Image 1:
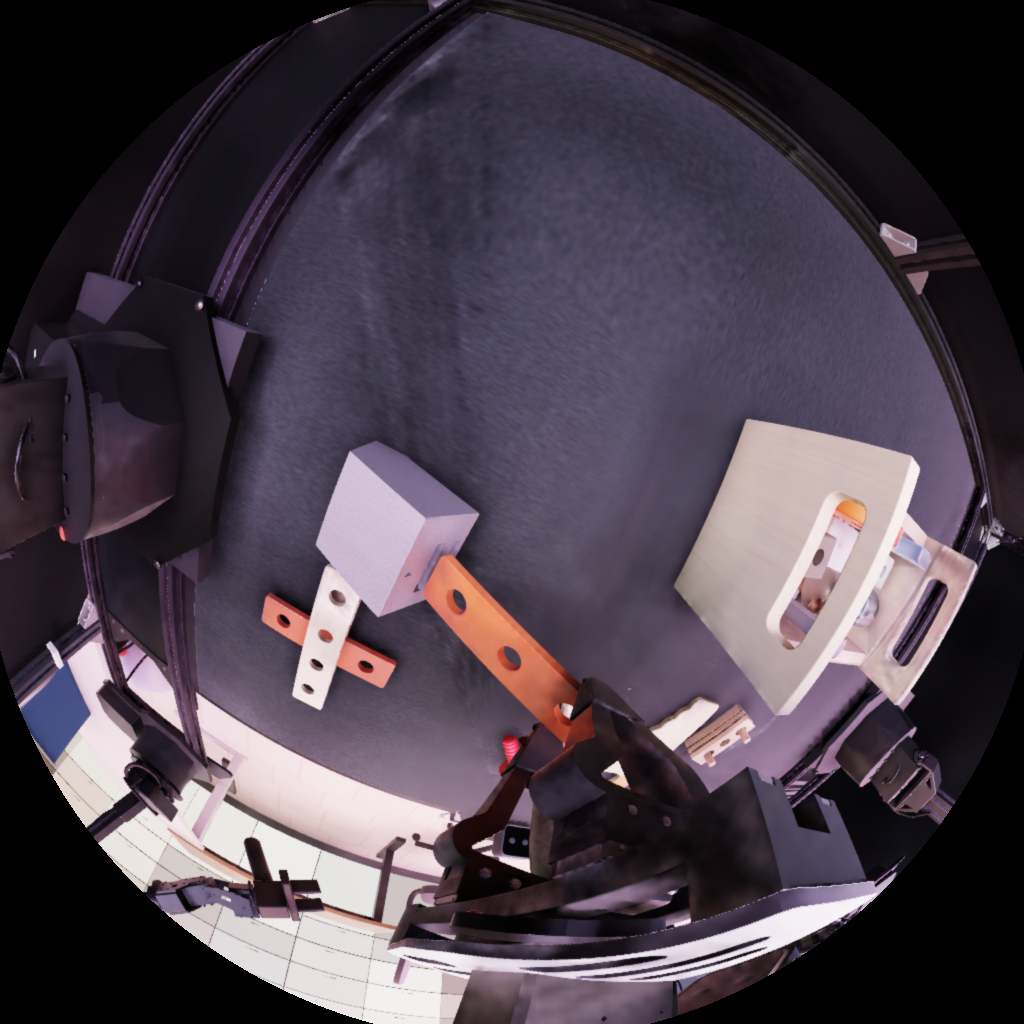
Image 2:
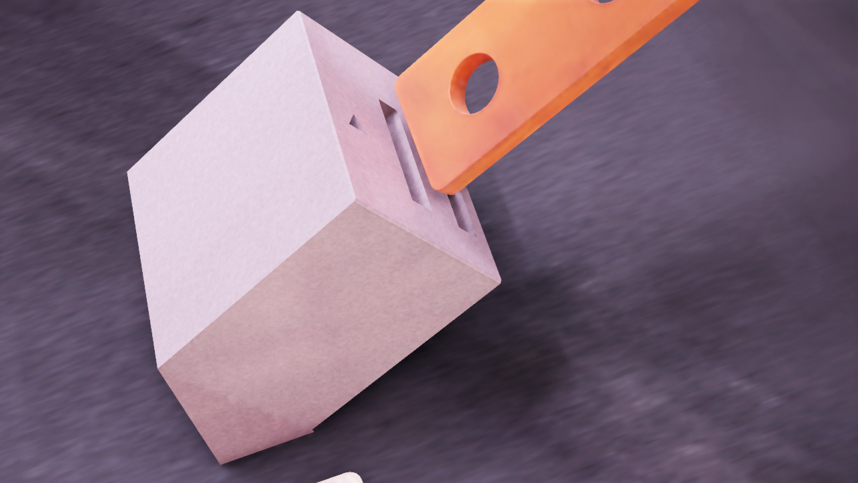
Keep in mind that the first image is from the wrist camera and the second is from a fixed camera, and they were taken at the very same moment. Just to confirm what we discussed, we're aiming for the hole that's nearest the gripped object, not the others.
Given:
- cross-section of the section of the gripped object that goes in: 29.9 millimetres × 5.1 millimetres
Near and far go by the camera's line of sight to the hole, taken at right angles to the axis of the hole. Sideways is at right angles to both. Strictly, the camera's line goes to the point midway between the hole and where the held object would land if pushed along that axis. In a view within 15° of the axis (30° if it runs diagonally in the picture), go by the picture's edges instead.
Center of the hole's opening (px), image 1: (428, 568)
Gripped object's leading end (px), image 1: (435, 573)
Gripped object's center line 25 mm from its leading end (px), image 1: (468, 610)
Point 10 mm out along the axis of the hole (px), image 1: (442, 581)
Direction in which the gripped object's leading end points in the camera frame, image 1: [-0.69, -0.63, 0.36]
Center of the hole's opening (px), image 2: (404, 153)
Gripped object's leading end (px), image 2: (419, 140)
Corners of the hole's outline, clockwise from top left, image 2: (378, 98), (397, 111), (432, 211), (412, 200)
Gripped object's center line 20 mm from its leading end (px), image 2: (488, 83)
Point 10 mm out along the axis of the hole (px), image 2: (438, 124)
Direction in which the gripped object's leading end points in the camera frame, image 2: [-0.69, 0.54, 0.48]
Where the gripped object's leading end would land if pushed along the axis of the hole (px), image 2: (404, 153)
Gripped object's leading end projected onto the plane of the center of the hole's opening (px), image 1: (428, 568)

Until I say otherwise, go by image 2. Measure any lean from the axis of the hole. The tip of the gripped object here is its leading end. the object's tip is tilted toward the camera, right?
no

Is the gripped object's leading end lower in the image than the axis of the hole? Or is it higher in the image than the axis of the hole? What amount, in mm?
0.0 mm

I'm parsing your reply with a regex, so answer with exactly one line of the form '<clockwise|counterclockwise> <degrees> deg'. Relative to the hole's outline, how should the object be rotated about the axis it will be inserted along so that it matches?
clockwise 10 deg

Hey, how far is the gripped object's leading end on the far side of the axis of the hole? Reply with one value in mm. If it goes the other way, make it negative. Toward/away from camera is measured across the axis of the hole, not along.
0.2

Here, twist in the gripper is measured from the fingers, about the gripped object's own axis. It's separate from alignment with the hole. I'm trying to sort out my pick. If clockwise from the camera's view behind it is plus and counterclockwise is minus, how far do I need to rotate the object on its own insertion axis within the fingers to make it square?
10°
